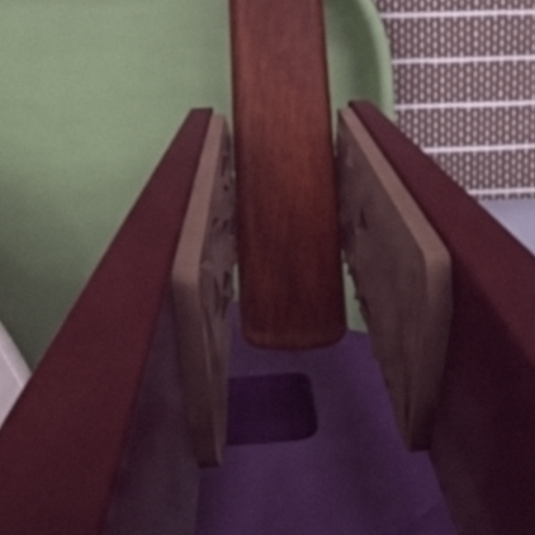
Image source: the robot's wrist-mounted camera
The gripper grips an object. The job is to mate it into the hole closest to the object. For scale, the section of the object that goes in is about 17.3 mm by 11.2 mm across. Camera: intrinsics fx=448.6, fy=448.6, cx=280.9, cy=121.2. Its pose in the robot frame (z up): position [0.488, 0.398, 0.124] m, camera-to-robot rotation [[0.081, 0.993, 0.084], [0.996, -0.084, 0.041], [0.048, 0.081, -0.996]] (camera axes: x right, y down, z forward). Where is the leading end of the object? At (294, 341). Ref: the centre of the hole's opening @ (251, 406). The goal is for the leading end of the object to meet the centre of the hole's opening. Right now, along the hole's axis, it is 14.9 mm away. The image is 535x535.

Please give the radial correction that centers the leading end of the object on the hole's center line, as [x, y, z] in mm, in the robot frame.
[0.0, -8.4, -6.0]
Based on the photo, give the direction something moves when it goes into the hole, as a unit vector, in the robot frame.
[1.00, 0.00, 0.00]
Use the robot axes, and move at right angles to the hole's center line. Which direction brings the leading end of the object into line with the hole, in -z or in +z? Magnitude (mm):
-z, 6.0 mm
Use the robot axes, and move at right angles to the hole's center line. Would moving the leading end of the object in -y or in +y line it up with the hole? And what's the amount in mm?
-y, 8.4 mm
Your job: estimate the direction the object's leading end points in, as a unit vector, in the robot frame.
[1.00, -0.03, 0.09]
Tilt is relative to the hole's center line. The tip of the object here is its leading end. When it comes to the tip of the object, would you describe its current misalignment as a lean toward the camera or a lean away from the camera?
Toward
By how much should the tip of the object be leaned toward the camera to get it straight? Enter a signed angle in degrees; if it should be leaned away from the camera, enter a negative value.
-5.0°
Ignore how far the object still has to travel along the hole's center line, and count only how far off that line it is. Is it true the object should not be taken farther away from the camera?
No
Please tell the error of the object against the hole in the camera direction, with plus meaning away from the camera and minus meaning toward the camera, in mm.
-6.2 mm
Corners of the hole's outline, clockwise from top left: (195, 380), (312, 371), (320, 439), (175, 450)
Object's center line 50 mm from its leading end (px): (277, 34)
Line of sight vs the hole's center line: 53.3°
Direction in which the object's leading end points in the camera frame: [0.05, 1.00, 0.00]
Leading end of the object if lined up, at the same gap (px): (244, 326)
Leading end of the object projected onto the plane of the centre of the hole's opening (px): (301, 426)
